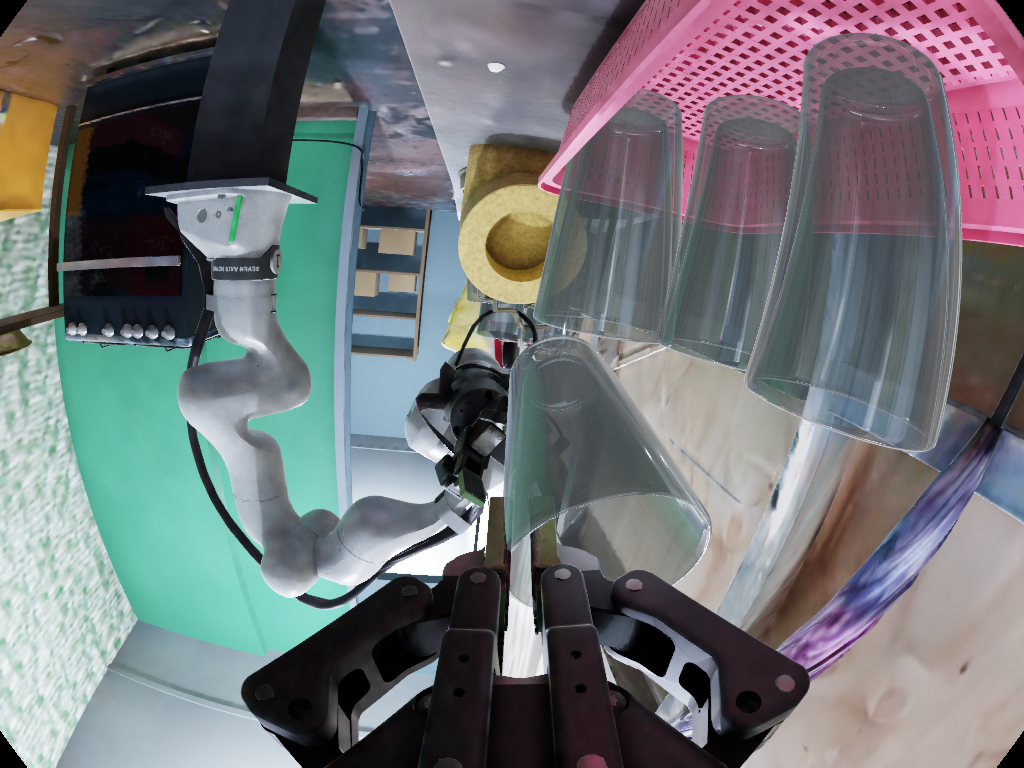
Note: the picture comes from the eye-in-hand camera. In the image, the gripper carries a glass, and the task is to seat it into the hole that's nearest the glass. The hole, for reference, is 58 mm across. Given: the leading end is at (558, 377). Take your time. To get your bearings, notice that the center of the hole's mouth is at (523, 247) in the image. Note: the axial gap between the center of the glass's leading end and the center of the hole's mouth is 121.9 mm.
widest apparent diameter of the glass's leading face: 97 px
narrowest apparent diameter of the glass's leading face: 81 px
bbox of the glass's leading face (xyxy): [509, 333, 605, 416]
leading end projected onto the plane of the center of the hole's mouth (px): (530, 282)
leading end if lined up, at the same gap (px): (551, 332)
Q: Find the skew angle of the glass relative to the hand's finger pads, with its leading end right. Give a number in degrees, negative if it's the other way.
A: -4
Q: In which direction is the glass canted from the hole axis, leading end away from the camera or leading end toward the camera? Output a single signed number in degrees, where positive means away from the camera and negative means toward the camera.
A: 7
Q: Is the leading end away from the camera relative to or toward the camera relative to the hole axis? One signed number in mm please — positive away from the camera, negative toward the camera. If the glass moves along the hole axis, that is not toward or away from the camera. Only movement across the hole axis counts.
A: 29.9
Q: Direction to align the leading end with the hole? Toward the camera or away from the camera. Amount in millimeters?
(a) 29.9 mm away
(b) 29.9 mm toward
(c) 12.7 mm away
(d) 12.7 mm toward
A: b
